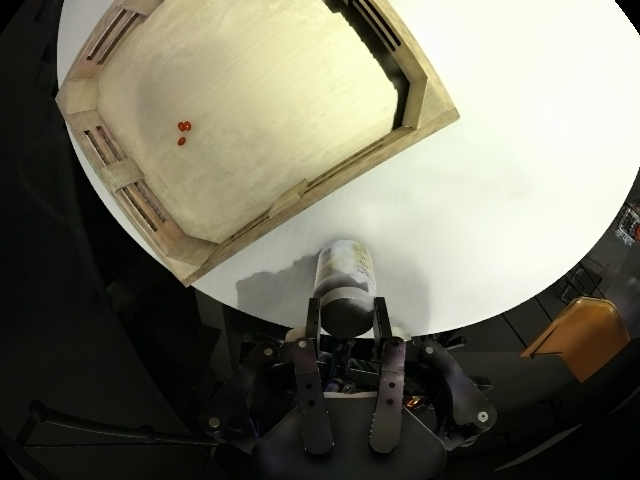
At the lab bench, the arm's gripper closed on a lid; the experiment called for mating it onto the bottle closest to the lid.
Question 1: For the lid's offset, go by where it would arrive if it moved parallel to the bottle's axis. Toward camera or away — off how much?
22.1 mm toward the camera.
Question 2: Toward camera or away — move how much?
22.1 mm away from the camera.
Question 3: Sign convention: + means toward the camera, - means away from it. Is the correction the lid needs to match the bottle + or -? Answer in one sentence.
The correction is -.
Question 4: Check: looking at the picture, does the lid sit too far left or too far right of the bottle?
Too far right
